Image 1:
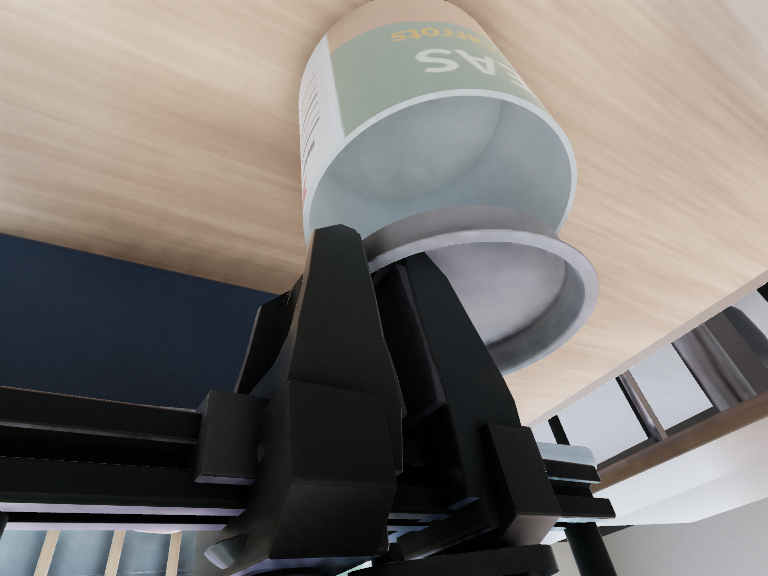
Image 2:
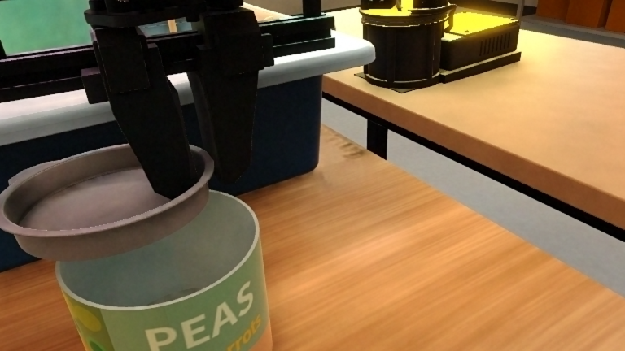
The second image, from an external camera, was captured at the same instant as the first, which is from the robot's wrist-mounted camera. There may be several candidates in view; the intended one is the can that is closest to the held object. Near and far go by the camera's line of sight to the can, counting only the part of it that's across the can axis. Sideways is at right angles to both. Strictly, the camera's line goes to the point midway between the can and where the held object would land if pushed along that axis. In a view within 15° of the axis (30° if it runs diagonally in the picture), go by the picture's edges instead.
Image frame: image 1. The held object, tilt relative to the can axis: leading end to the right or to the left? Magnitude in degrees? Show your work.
Leading end at (445, 294)
10 mm back along its center line: (453, 328)
If it were straight, that would be at (455, 326)
The difference has a component of 2.5 px to the left
At about 4.27 px/mm, that's 2.5 / 4.27 = 0.6 mm
Its tail end leans asin(0.6 / 10) = 3° that way, so its leading end points to the right
Answer: right, 3°

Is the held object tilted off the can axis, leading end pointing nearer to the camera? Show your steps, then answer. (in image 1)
If it were straight, the held object would be seen about 52° from end-on
It's seen about 55° from end-on
Its tail end leans 55 - 52 = 3° further from the camera, so its leading end points nearer to the camera
Answer: yes

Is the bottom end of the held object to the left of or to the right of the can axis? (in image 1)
left

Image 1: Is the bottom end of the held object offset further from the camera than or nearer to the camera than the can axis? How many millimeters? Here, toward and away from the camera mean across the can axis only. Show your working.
Image 1: leading end at (445, 294), can at (441, 224)
Image 2: leading end at (118, 207), can at (161, 238)
Let g be the gap along the axis, d the offset away from image 1's camera, and s the offset to the right in image 1
s ≈ -4.3 mm
In image 1 it looks 16.9 mm out along the axis: 0.69 g + 0.73 d + 0.02 s = 16.9
In image 2 it looks -10.9 mm across the axis (right is positive): -0.82 d - 0.57 s = -10.9
Solving: g = 7.4 mm, d = 16.3 mm
Answer: further, 16.3 mm
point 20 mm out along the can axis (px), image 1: (463, 288)
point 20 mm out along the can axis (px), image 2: (148, 185)
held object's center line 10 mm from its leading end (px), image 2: (110, 180)
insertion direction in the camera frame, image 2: [0.04, 0.87, 0.49]
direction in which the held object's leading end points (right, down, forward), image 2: [0.08, 0.90, 0.43]
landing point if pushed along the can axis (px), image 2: (124, 226)
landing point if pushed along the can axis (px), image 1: (438, 273)
